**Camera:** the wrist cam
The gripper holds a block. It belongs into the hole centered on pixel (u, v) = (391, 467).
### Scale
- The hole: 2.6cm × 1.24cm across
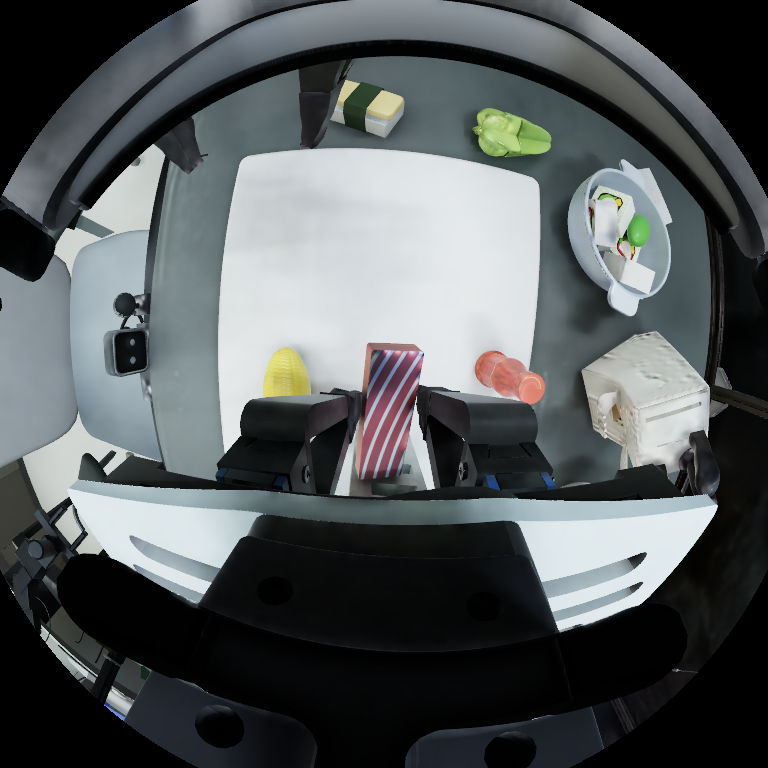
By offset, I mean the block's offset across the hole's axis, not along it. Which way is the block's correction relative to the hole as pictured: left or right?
Right
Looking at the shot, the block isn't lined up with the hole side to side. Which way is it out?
Left
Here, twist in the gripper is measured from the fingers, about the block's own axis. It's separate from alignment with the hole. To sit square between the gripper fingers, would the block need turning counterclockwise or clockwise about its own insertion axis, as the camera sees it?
Clockwise
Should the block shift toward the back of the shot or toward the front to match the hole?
Toward the back
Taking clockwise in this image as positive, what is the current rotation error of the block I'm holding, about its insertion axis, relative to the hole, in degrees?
-14°
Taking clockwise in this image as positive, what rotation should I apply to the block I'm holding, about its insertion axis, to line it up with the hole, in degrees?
+14°
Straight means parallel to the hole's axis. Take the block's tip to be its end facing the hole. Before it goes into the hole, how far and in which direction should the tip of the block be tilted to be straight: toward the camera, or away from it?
12° toward the camera
